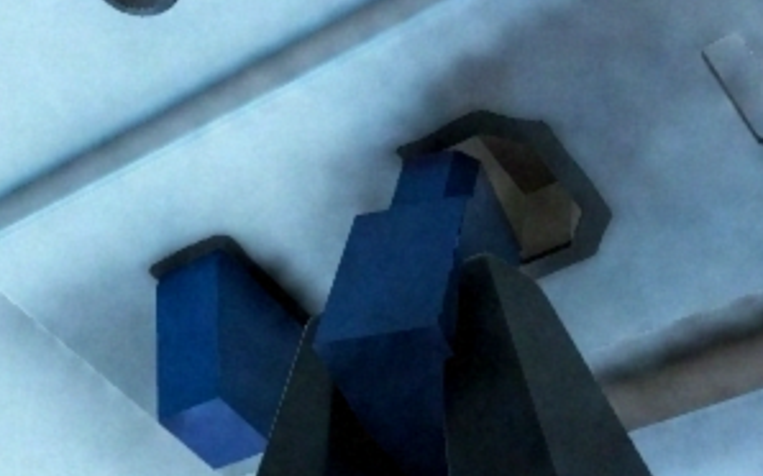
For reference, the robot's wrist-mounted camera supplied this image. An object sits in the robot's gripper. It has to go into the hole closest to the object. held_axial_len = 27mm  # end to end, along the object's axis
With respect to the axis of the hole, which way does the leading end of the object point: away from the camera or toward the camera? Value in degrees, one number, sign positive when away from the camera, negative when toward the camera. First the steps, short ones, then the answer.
If it were straight, the object would be seen about 43° from end-on
It's seen about 43° from end-on
Its tail end leans 43 - 43 = 0°
Answer: 0

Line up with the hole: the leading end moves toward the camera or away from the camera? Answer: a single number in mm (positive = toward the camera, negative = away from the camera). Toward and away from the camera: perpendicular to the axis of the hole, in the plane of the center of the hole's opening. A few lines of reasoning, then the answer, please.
Leading end at [467, 212], hole at [516, 196]
Gap along the axis ≈ 3.5 mm
Pushed straight in, it lands at [469, 190]
Its miss has a component of 3.2 px toward the camera
Scale that way ≈ 6.96 px/mm
Offset = 3.2 / 6.96 = 0.5 mm
Answer: -0.5

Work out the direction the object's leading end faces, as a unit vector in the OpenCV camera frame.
[0.16, -0.60, 0.79]

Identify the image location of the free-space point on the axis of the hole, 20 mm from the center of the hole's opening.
[509, 341]

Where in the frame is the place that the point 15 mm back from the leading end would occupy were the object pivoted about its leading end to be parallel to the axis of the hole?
[457, 321]
